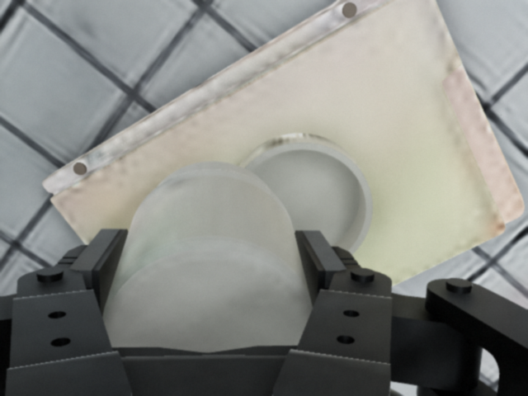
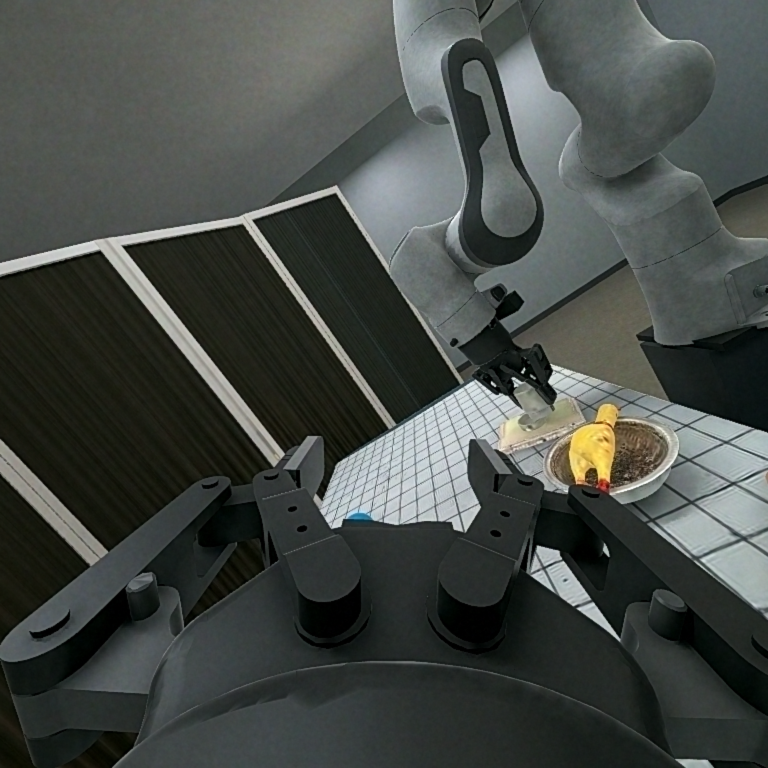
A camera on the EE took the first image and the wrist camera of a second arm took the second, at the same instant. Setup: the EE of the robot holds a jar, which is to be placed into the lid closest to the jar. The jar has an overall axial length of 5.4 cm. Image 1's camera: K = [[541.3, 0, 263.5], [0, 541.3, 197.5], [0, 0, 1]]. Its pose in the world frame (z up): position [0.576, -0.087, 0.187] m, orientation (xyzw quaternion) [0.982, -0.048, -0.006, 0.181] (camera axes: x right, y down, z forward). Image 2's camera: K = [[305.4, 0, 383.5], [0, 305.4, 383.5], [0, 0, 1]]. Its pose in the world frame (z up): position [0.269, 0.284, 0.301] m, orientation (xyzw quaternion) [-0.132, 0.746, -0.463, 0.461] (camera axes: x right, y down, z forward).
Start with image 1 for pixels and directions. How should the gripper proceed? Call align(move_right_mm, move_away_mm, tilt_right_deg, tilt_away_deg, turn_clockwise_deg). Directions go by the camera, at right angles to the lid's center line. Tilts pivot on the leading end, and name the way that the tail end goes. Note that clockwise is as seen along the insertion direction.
align(27.5, -1.0, -4, -5, 0)
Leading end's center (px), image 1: (213, 223)
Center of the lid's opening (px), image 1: (300, 212)
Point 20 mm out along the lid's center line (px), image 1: (305, 239)
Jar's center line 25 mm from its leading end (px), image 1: (211, 267)
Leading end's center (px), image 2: (542, 412)
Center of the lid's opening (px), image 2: (530, 417)
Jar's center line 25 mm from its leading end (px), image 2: (535, 400)
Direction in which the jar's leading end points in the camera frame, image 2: [0.54, 0.84, 0.05]
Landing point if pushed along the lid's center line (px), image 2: (544, 416)
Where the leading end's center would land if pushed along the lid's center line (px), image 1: (215, 214)

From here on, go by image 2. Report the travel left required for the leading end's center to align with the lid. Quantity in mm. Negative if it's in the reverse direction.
21.5
